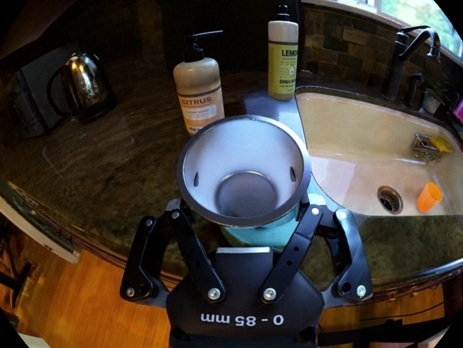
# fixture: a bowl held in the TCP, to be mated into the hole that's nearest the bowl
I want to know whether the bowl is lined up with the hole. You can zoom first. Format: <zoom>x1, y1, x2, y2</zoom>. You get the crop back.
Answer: <zoom>160, 100, 330, 270</zoom>
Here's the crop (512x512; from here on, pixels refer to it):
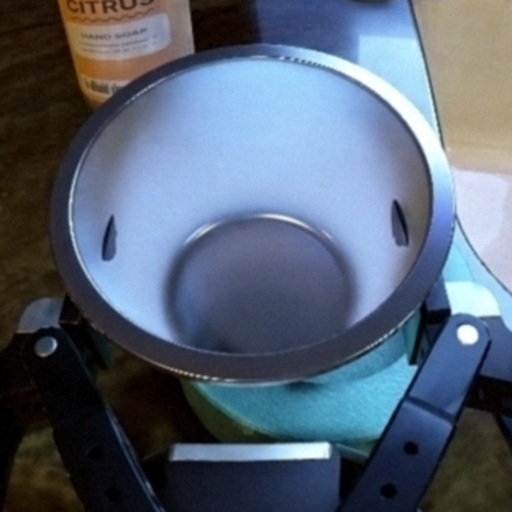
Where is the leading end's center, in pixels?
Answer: (259, 292)
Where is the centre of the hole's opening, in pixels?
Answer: (324, 289)
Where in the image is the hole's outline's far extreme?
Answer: (325, 213)
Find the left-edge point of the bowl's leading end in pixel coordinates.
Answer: (166, 287)
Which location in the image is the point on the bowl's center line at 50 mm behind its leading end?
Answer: (250, 197)
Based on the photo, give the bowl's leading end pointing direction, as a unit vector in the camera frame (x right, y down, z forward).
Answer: [0.11, 0.54, 0.83]
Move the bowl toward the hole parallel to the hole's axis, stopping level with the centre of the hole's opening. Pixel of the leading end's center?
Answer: (259, 304)
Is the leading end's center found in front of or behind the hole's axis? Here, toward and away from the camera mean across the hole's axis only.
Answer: In front
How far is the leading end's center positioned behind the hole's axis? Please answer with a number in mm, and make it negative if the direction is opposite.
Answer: -7
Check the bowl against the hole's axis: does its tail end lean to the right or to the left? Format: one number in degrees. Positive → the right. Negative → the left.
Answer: -1
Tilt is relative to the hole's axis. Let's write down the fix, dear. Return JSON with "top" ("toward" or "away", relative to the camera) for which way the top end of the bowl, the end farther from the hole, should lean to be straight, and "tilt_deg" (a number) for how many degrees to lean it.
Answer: {"top": "away", "tilt_deg": 10}
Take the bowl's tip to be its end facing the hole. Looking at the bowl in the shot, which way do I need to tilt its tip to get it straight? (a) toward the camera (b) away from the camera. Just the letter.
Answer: a
